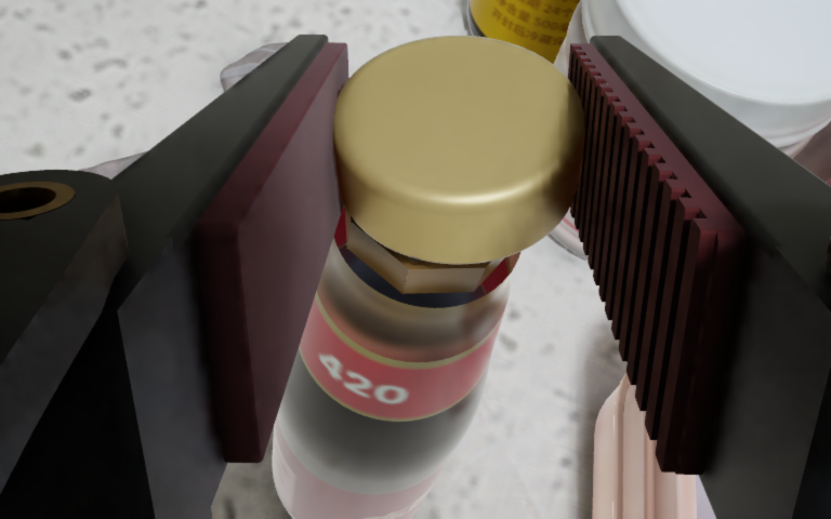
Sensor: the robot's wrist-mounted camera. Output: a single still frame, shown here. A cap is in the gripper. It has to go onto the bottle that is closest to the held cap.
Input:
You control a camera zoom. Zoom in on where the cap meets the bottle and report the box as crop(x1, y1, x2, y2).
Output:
crop(260, 30, 590, 360)
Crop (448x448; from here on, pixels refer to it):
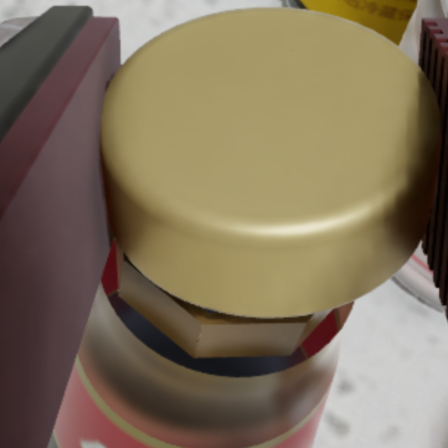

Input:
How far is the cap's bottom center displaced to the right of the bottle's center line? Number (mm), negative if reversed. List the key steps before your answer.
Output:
Bottom at (267, 194), bottle at (242, 214)
Gap along the axis ≈ 4.8 mm
Pushed straight on, it lands at (259, 218)
Its miss has a component of 16.9 px to the right
Scale that way ≈ 9.27 px/mm
Offset = 16.9 / 9.27 = 1.8 mm
Final answer: +1.8

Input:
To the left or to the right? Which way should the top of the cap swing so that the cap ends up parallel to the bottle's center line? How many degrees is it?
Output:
12° right

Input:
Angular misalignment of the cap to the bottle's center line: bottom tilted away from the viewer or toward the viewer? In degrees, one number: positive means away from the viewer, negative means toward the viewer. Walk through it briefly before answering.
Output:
Bottom at (267, 194)
10 mm back along its center line: (269, 121)
If it were straight, that would be at (286, 138)
The difference has a component of 13.1 px away from the viewer
At about 8.32 px/mm, that's 13.1 / 8.32 = 1.6 mm
Its top leans asin(1.6 / 10) = 9° that way, so its bottom points toward the viewer
Final answer: -9
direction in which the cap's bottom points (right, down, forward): [0.02, 0.63, 0.78]
